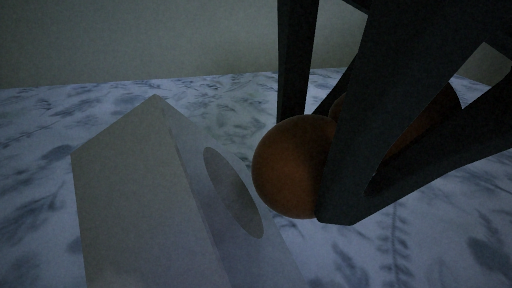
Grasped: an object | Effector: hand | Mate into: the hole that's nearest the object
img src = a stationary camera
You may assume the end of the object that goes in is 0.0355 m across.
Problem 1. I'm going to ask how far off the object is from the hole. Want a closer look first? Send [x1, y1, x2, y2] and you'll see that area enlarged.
[150, 58, 380, 288]
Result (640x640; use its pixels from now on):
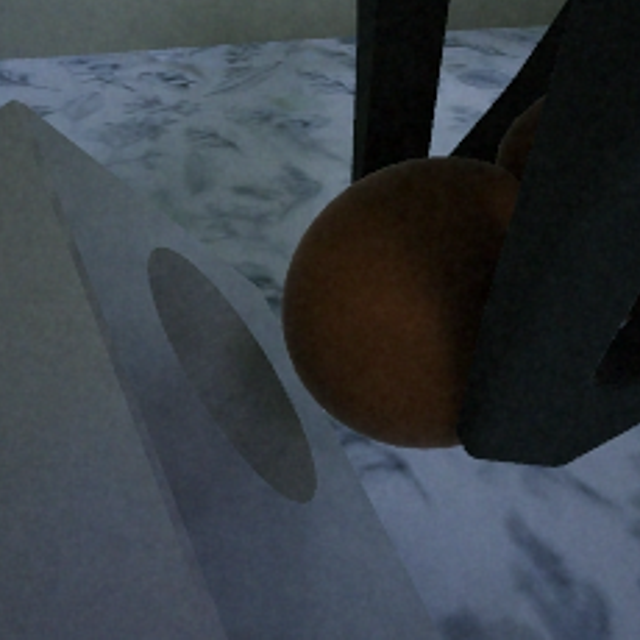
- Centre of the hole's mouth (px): [236, 368]
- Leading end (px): [299, 375]
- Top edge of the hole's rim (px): [163, 246]
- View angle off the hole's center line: 75°
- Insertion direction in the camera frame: [-0.83, 0.54, 0.11]
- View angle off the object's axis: 81°
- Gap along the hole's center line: 0.56 cm
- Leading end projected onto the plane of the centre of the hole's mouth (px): [263, 397]
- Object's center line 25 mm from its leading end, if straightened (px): [465, 271]
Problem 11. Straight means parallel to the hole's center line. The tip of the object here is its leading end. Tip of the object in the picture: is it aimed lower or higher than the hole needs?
higher
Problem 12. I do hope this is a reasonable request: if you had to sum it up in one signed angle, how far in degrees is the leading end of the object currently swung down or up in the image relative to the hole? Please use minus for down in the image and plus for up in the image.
+3°
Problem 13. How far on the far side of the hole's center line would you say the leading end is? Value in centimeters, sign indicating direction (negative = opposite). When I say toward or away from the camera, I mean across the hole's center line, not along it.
0.39
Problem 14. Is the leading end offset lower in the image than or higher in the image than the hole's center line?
Lower
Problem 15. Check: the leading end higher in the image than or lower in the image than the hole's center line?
Lower
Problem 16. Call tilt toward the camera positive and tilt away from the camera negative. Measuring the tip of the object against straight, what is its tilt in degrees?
+2°
